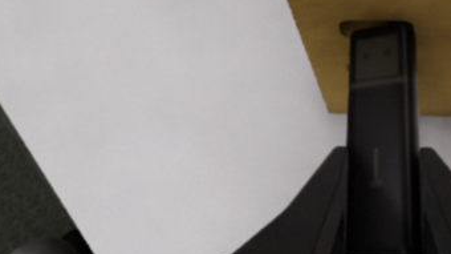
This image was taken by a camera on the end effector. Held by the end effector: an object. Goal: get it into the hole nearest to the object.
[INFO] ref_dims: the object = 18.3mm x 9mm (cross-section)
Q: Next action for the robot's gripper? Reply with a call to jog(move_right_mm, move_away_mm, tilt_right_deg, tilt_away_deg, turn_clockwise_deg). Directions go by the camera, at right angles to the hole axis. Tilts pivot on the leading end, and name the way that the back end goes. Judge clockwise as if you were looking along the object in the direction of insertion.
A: jog(-1.7, 0.3, -2, 1, 20)
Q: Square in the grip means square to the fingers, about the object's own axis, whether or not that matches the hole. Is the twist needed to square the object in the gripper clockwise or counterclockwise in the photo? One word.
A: clockwise
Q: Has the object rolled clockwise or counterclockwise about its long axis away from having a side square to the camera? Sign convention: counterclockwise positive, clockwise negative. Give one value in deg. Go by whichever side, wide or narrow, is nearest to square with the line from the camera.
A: 21
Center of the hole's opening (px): (376, 30)
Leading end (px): (382, 31)
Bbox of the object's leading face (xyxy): [350, 20, 414, 41]
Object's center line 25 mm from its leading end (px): (382, 117)
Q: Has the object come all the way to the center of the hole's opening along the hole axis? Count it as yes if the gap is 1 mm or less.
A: Yes
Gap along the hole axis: 0.5 mm
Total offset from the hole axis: 1.8 mm
